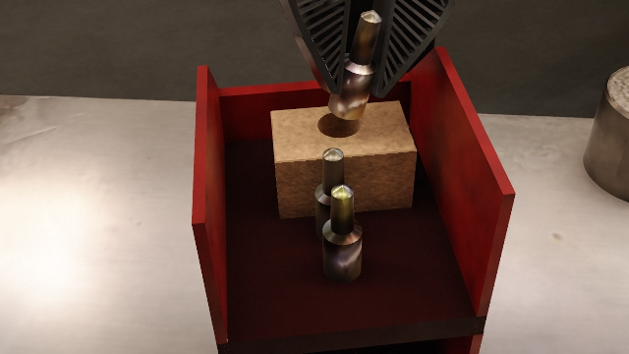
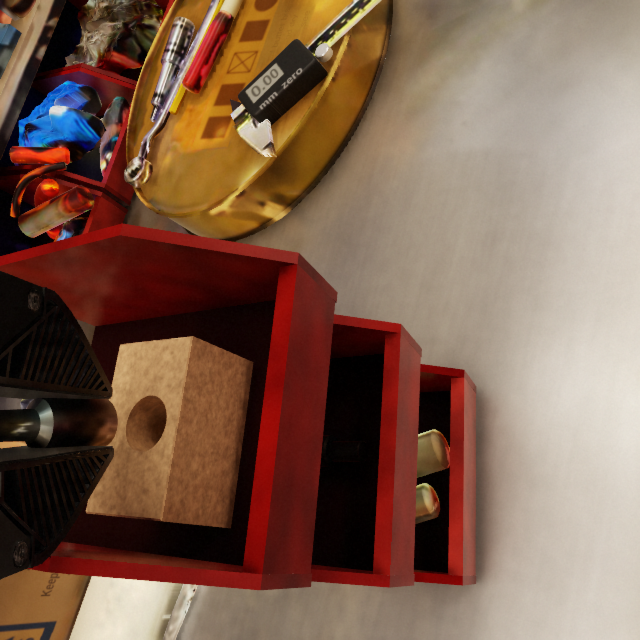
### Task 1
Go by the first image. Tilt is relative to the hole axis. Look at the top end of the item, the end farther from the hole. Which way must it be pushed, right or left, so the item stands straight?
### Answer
Left
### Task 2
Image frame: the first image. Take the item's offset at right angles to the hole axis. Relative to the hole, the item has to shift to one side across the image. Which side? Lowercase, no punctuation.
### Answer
left
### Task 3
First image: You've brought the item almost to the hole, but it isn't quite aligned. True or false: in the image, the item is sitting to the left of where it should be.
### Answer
False
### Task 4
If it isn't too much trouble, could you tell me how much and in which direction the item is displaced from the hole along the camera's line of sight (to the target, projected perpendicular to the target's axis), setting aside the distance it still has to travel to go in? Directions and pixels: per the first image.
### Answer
5.5 mm toward the camera
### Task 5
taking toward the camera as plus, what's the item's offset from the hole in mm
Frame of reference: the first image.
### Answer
+5.5 mm
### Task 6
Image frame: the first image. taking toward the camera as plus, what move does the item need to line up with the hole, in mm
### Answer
-5.5 mm
